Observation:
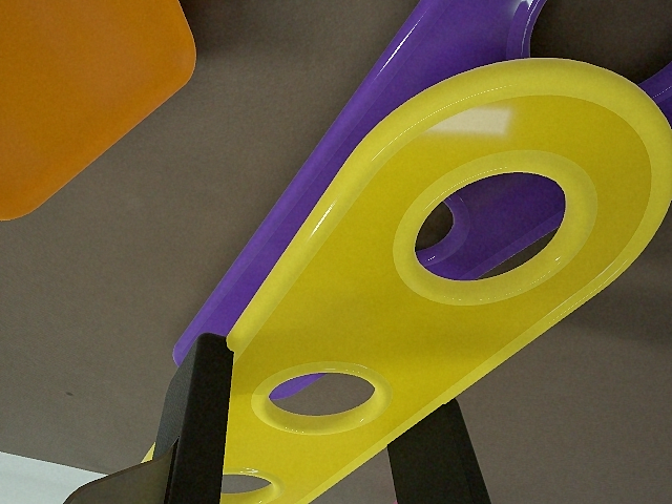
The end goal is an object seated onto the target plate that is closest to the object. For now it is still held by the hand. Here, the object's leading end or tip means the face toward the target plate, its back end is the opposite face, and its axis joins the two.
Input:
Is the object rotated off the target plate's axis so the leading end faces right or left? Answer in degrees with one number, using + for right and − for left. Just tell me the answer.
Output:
-11.6
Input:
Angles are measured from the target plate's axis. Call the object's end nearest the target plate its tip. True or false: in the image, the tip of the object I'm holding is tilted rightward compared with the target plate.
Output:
False
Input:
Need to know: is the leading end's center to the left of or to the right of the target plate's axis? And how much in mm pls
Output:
left, 0.3 mm
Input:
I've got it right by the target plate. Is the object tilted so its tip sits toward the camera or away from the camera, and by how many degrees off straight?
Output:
Tip away from the camera, 8.0°
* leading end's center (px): [321, 387]
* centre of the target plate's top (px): [340, 281]
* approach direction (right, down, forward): [0.14, -0.75, 0.64]
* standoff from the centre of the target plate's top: 30.1 mm
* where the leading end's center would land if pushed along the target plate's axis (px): [340, 280]
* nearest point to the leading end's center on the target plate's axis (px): [323, 388]
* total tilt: 14.1 deg
